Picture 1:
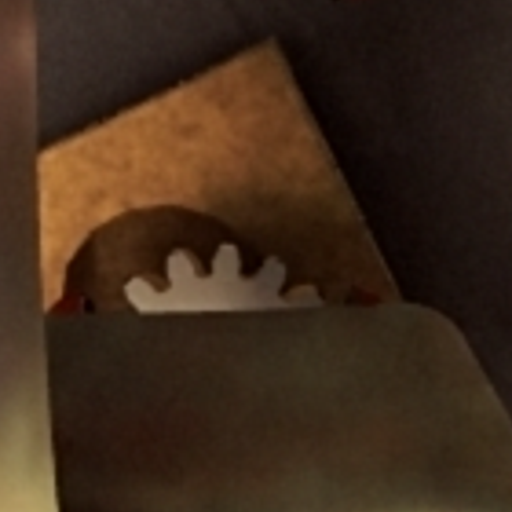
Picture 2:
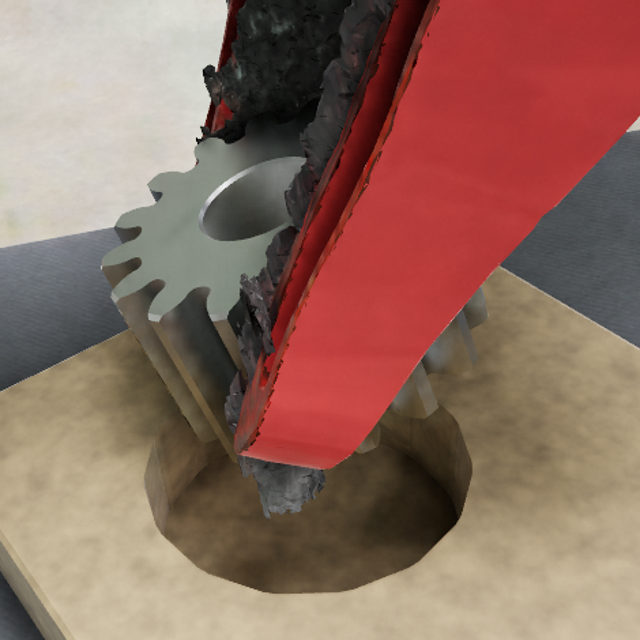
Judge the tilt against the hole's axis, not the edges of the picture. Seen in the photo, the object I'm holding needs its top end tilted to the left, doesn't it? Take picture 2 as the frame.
No
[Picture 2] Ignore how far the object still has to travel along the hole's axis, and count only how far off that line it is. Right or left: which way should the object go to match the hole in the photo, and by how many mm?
Left, 3.9 mm
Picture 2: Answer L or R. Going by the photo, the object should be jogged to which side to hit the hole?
L
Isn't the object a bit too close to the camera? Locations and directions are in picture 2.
No
